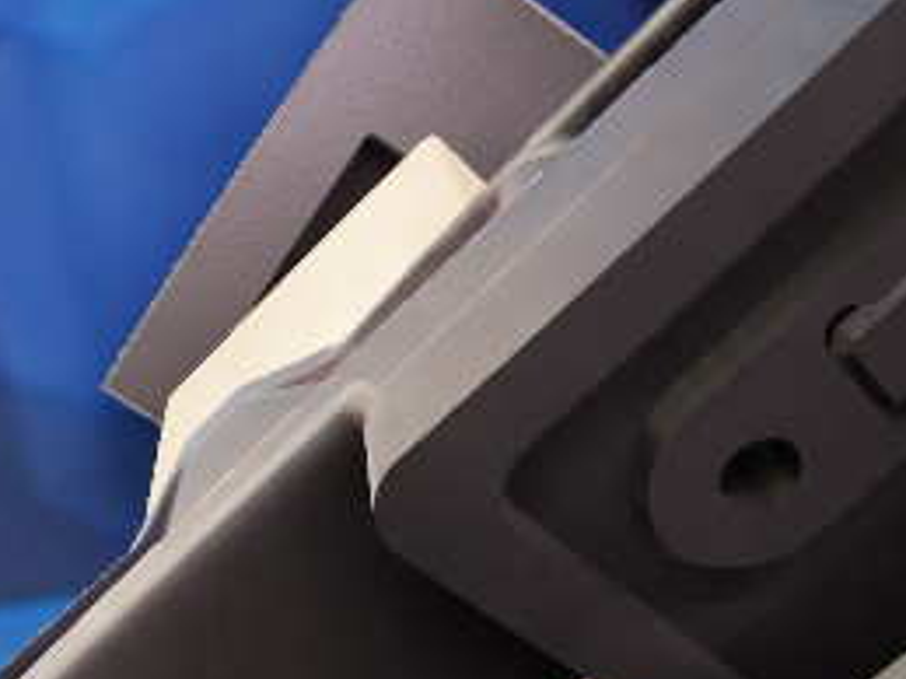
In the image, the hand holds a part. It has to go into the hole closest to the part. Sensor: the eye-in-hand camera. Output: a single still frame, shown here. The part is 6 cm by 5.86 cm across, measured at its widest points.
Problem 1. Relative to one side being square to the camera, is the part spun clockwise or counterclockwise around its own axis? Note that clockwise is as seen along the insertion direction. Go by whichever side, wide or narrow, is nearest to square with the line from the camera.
counterclockwise
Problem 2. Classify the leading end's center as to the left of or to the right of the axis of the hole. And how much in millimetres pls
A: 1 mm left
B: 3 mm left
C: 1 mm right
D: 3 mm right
B
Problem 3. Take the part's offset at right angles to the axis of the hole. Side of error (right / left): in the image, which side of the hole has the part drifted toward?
Left
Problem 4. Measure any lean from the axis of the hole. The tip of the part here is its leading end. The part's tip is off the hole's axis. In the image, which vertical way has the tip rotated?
Up
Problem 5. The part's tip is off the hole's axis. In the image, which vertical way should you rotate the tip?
Down
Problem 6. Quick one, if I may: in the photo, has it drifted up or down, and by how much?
Up, 3 mm
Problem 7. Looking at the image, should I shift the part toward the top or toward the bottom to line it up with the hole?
Shift it toward the bottom of the image.
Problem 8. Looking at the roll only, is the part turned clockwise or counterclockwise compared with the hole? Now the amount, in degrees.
clockwise, 9 deg
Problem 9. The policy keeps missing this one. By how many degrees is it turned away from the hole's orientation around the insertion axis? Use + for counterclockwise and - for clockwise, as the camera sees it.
-9°
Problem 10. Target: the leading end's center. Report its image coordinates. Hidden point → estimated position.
[425, 384]
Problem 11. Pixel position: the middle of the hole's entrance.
[407, 341]
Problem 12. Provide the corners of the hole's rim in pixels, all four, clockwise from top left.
[369, 130], [607, 296], [442, 533], [200, 388]
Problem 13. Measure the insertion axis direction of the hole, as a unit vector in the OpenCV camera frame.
[-0.15, -0.20, 0.97]
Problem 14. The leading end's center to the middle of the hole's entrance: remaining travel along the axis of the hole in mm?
Hard to tell when looking along the axis: probably 32 to 54 mm. A side view would settle it.
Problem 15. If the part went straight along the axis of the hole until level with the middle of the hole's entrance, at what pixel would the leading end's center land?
[391, 326]
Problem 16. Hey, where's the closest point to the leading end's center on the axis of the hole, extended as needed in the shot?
[445, 402]
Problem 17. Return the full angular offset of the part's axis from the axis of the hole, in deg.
14 deg
